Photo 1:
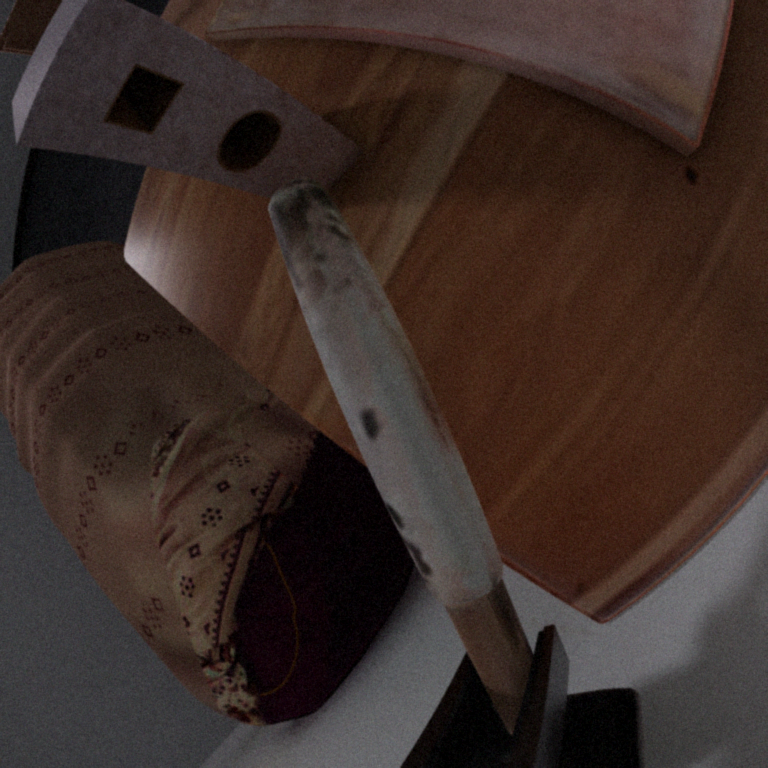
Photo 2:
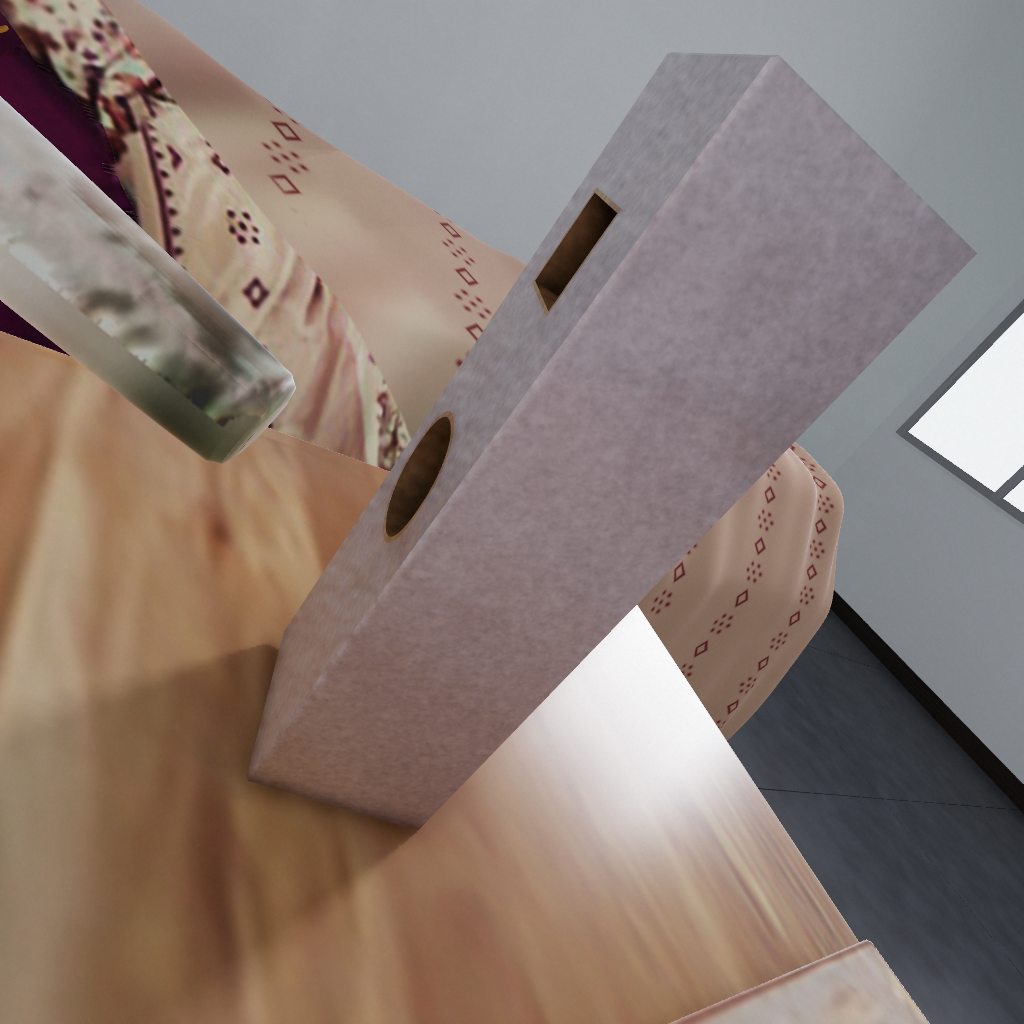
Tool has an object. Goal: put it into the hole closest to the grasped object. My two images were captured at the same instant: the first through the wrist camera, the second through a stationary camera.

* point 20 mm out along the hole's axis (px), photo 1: [276, 166]
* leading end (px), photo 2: [262, 428]
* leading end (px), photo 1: [295, 195]
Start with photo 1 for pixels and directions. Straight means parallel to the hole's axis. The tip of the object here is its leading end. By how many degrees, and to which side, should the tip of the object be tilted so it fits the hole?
15.3° to the left
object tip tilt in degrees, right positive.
15.3
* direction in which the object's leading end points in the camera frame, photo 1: [-0.41, -0.90, 0.14]
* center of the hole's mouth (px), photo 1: [250, 142]
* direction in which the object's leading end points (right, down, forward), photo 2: [0.71, 0.66, 0.25]
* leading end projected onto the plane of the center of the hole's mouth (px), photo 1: [256, 157]
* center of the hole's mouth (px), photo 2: [417, 475]
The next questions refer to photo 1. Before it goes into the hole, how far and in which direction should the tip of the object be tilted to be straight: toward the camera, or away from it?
7.1° toward the camera
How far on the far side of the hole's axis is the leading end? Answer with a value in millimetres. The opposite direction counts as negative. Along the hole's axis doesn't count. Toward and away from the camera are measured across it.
9.7
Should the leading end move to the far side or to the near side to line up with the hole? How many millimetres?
9.7 mm to the near side
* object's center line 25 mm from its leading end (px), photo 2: [156, 335]
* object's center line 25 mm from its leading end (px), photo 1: [317, 244]
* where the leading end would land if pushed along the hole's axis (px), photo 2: [396, 494]
